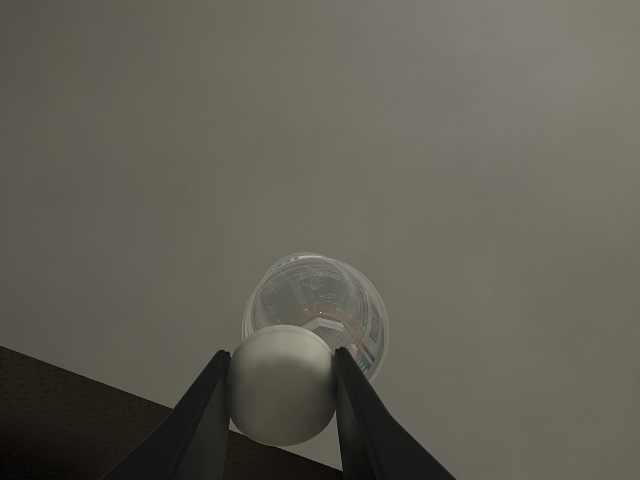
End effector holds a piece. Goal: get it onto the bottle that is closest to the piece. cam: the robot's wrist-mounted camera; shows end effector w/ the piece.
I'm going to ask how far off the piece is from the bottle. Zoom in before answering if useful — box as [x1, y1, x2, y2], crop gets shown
[160, 230, 390, 460]
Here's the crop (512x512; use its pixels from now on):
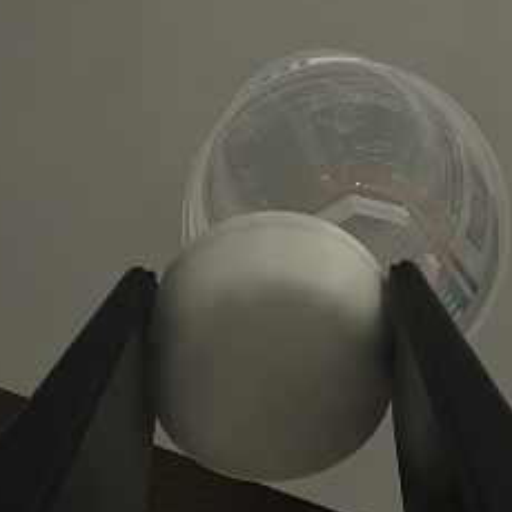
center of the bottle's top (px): (365, 279)
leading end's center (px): (273, 320)
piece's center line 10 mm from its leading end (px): (272, 370)
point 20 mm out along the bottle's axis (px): (376, 311)
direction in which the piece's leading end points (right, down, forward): [-0.06, -0.28, 0.96]

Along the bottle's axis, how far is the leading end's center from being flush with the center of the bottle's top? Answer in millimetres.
Can't tell exactly from nearly end-on: probably 26 to 44 mm. A side view would settle it.
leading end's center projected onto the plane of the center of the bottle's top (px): (275, 254)

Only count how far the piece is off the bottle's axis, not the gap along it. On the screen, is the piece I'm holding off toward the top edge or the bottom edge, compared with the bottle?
top

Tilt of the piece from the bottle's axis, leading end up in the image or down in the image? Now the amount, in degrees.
up, 17°

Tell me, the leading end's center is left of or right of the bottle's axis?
left

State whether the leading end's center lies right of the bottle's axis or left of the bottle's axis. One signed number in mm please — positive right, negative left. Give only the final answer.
-14
